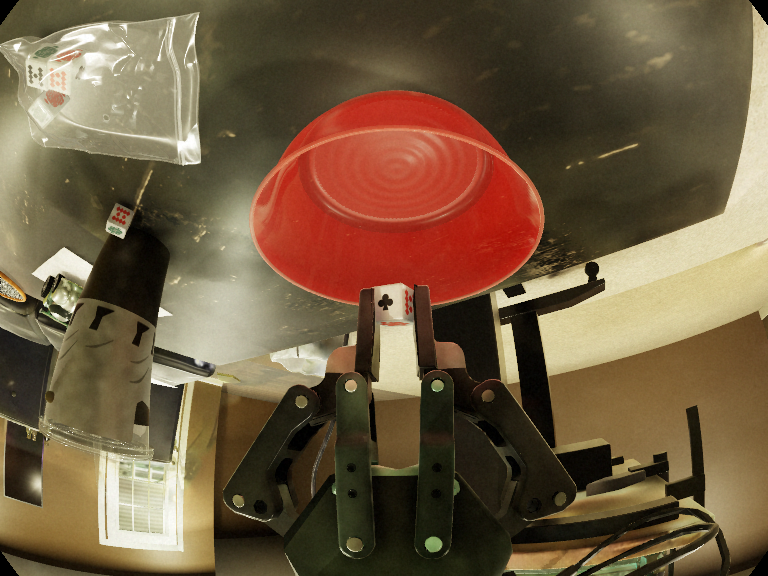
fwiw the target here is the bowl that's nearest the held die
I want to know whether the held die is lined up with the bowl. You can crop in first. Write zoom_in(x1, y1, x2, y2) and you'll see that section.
zoom_in(140, 0, 610, 470)
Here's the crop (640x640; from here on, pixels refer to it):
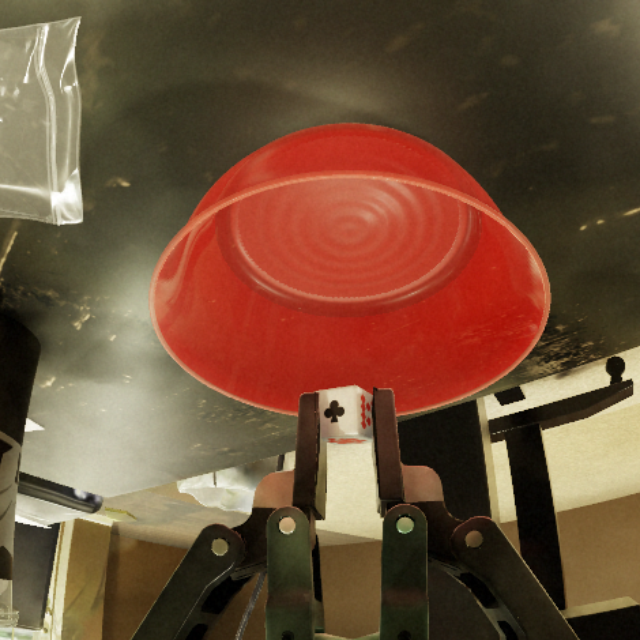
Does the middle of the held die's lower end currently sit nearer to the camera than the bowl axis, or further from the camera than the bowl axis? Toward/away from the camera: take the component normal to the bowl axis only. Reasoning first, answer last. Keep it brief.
Leading end at (345, 393), bowl at (349, 341)
Gap along the axis ≈ 7.4 mm
Pushed straight in, it lands at (345, 373)
Its miss has a component of 32.4 px further from the camera
Scale that way ≈ 1.64 px/mm
Offset = 32.4 / 1.64 = 19.8 mm
So: further
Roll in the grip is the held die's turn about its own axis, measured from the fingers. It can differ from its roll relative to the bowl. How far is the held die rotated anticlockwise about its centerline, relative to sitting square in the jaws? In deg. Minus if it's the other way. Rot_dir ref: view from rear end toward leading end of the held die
+24
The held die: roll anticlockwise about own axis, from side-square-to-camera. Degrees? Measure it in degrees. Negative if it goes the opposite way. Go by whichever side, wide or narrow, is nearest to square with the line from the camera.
+27
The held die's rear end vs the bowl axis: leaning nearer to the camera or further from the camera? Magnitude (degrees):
further, 10°
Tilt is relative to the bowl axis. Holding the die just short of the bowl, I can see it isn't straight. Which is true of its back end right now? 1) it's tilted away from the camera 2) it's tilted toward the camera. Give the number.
1
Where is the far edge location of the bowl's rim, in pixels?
(349, 418)
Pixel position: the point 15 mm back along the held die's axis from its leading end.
(345, 438)
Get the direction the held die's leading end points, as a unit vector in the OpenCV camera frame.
[0.00, -0.96, 0.28]
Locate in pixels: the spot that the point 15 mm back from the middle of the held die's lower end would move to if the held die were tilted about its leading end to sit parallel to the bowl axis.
(345, 436)
